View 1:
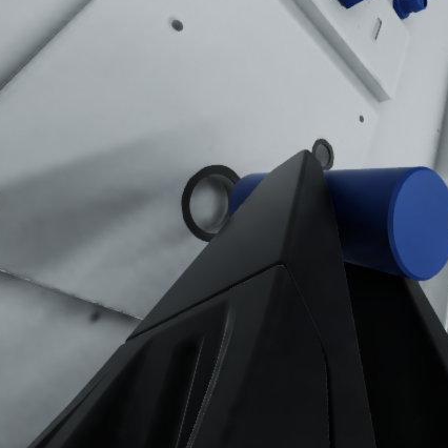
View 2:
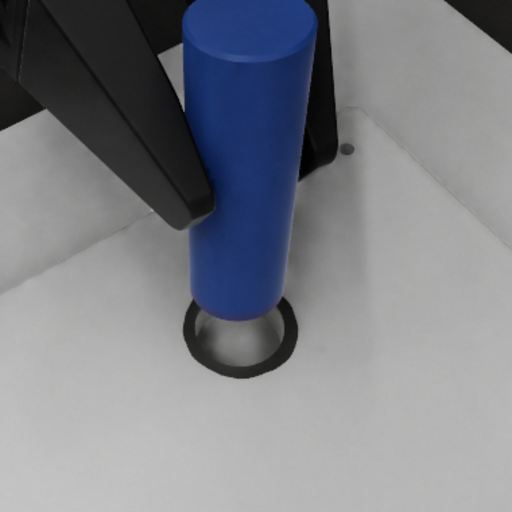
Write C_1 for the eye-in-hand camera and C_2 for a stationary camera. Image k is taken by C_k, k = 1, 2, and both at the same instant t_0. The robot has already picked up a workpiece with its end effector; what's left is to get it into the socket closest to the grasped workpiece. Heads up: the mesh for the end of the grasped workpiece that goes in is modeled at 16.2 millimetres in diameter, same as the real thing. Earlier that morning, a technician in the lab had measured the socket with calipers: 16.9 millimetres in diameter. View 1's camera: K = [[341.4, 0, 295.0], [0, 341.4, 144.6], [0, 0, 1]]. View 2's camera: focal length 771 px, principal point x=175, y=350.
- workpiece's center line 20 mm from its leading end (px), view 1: x=302, y=209
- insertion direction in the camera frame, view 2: [0.04, 0.47, 0.88]
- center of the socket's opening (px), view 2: x=239, y=326
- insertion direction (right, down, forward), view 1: [-0.67, 0.13, 0.73]
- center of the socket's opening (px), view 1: x=217, y=203
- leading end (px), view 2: x=236, y=285
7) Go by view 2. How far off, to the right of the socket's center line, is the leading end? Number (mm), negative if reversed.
-1
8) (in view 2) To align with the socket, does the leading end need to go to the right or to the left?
right
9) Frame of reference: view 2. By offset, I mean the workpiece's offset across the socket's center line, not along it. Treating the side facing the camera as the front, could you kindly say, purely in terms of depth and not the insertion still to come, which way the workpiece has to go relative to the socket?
Toward the back
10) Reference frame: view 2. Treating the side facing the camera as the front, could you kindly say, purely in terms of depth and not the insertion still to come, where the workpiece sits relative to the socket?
In front of it
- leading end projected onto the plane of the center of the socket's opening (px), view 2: x=233, y=333
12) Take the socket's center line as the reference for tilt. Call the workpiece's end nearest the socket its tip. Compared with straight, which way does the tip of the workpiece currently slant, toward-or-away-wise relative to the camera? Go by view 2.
Toward the camera
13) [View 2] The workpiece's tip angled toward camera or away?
toward
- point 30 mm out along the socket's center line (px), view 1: x=284, y=202
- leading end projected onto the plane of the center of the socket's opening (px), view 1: x=222, y=204
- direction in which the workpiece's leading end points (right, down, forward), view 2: [0.03, 0.58, 0.82]
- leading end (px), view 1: x=256, y=204
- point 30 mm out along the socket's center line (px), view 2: x=246, y=232
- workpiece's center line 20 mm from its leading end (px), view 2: x=241, y=199
